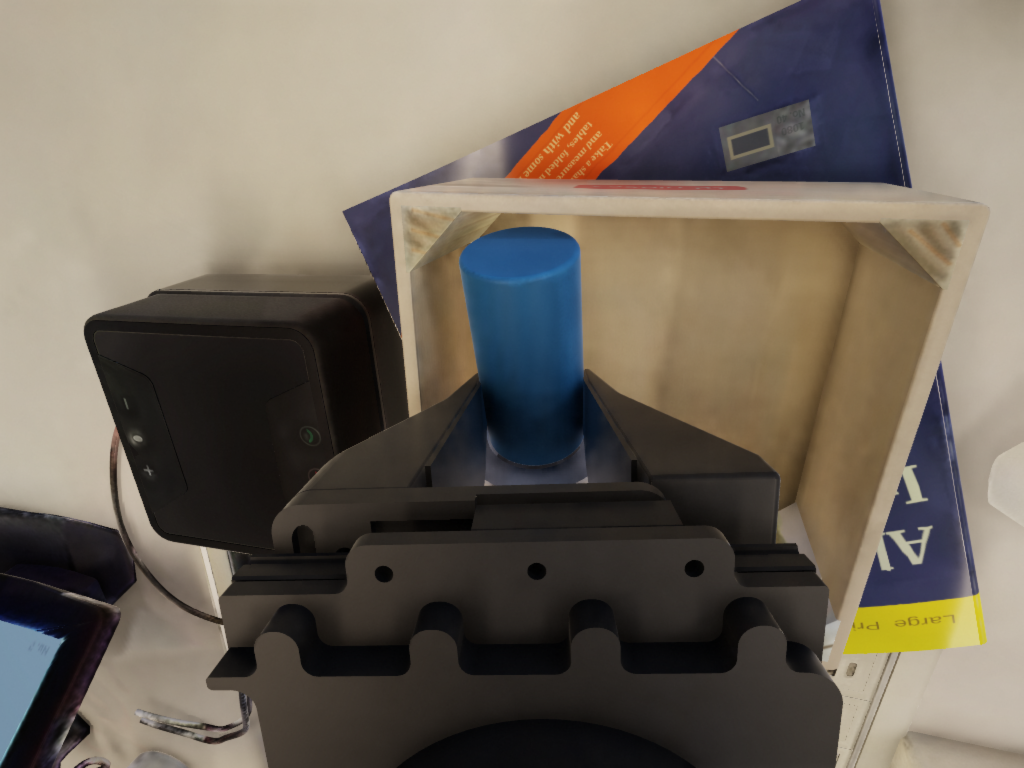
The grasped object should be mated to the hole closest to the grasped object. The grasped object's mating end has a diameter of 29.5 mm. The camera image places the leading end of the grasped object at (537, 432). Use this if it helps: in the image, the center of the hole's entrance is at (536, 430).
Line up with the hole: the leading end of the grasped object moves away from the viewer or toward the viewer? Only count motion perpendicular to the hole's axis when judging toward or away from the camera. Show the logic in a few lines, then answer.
Leading end at (537, 432), hole at (536, 430)
Gap along the axis ≈ 2.4 mm
Pushed straight in, it lands at (537, 437)
Its miss has a component of 7.2 px toward the viewer
Scale that way ≈ 2.36 px/mm
Offset = 7.2 / 2.36 = 3.1 mm
Answer: away
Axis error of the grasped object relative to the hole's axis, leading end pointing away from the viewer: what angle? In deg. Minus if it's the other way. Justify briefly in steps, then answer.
If it were straight, the grasped object would be seen about 43° from end-on
It's seen about 47° from end-on
Its rear end leans 47 - 43 = 4° away from the viewer, so its leading end points toward the viewer
Answer: -4
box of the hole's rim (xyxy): [487, 396, 585, 468]
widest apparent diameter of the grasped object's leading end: 96 px
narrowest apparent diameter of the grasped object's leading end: 66 px
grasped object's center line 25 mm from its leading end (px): (530, 367)
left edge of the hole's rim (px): (487, 435)
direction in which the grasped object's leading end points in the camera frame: [0.10, 0.78, 0.62]
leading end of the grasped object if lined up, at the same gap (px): (535, 424)
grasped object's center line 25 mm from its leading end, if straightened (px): (530, 370)
